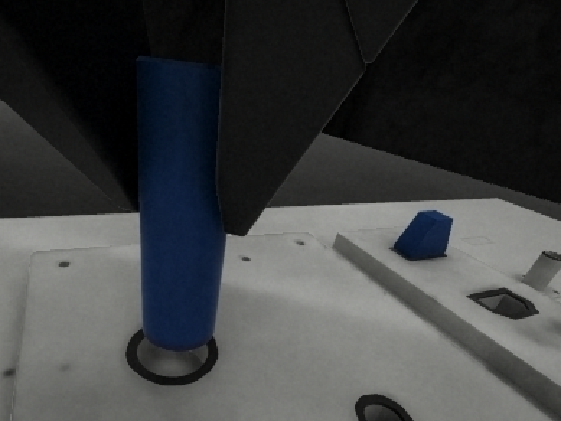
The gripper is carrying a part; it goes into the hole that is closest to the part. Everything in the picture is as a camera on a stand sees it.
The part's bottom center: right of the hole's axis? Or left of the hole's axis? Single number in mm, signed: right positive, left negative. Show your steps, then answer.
Bottom at (179, 327), hole at (173, 348)
Gap along the axis ≈ 9.0 mm
Pushed straight in, it lands at (177, 355)
Its miss has a component of 4.4 px right
Scale that way ≈ 4.2 px/mm
Offset = 4.4 / 4.2 = 1.0 mm
Answer: 1.0
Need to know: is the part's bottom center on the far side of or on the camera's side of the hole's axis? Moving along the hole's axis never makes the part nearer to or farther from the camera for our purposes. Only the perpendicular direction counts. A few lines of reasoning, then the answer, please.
Bottom at (179, 327), hole at (173, 348)
Gap along the axis ≈ 9.0 mm
Pushed straight in, it lands at (177, 355)
Its miss has a component of 6.6 px towards the camera
Scale that way ≈ 3.07 px/mm
Offset = 6.6 / 3.07 = 2.1 mm
Answer: Camera's side
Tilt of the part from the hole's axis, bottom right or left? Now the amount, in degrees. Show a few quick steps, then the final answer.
Bottom at (179, 327)
30 mm back along its center line: (186, 196)
If it were straight, that would be at (187, 197)
The difference has a component of 1.4 px left
At about 5.76 px/mm, that's 1.4 / 5.76 = 0.2 mm
Its rear end leans asin(0.2 / 30) = 0° that way
Answer: 0°
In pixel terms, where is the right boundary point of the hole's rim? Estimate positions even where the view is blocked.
(208, 350)
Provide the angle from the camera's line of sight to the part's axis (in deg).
49
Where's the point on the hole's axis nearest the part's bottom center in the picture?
(174, 320)
